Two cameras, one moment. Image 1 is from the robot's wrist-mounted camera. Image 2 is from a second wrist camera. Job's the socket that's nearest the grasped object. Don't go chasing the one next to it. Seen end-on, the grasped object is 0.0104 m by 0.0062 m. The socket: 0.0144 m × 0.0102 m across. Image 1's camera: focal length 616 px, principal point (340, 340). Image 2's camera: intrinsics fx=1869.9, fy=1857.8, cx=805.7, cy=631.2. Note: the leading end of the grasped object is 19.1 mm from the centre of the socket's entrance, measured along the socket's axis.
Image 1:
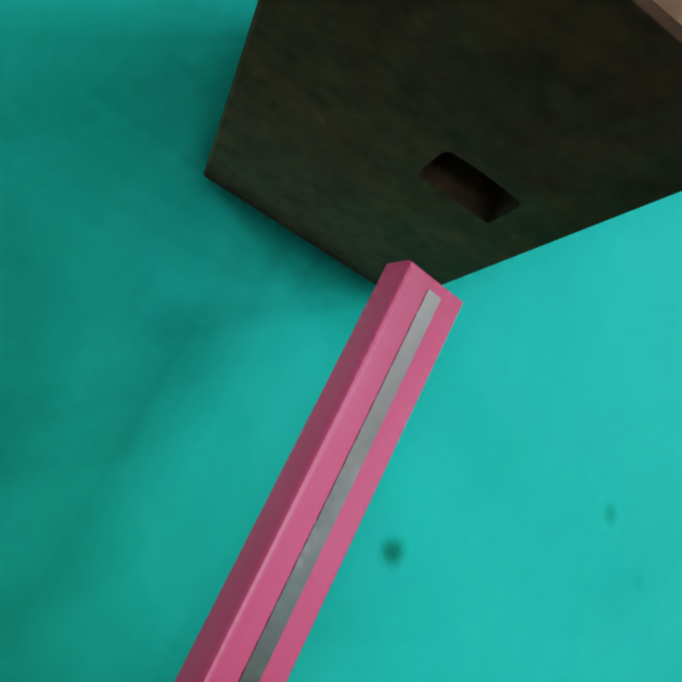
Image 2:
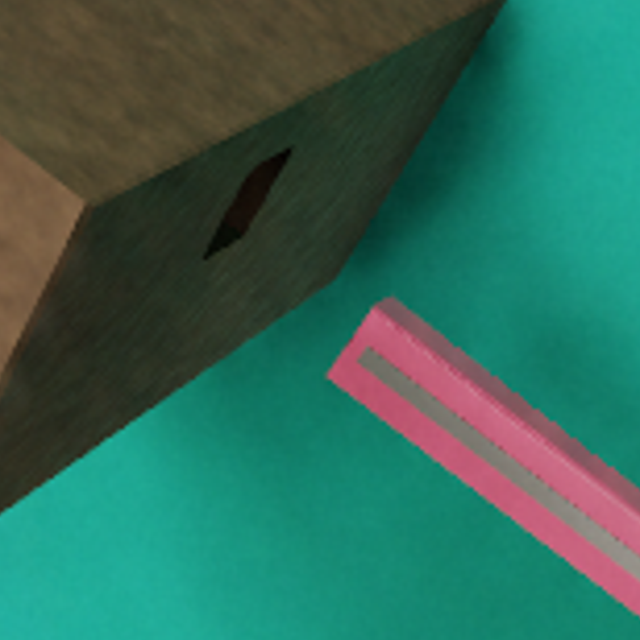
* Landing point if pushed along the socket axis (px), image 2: (218, 226)
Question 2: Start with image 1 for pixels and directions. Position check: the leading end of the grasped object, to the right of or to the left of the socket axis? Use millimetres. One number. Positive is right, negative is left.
0
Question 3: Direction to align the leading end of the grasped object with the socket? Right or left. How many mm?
0 mm
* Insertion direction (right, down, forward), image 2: [-0.78, -0.62, -0.12]
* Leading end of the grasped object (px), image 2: (357, 336)
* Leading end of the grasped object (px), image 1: (426, 282)
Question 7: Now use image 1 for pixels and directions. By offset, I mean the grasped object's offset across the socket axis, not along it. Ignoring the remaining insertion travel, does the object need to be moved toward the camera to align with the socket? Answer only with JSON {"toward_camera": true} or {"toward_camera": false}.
{"toward_camera": false}
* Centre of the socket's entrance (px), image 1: (469, 188)
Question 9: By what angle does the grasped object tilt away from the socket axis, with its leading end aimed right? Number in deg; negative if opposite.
-0.3
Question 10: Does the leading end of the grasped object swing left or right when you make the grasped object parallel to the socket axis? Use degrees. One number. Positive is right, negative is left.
0.3
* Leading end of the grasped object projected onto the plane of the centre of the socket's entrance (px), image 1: (481, 171)
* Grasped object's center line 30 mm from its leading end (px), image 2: (571, 501)
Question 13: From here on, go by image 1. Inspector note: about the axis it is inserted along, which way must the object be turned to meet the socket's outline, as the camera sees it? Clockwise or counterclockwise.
counterclockwise
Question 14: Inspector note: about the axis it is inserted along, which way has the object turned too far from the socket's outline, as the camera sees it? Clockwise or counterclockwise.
clockwise
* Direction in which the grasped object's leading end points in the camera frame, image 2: [-0.78, -0.61, -0.12]
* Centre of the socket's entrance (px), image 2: (246, 204)
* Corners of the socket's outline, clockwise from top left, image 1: (416, 173), (447, 148), (525, 204), (487, 223)
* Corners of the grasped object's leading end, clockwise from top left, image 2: (372, 305), (391, 295), (342, 365), (323, 377)
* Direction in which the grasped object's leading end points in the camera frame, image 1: [0.44, -0.87, 0.24]
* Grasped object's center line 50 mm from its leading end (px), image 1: (252, 642)
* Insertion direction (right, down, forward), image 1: [0.45, -0.86, 0.25]
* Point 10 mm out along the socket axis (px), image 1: (442, 242)
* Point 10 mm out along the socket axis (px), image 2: (318, 261)
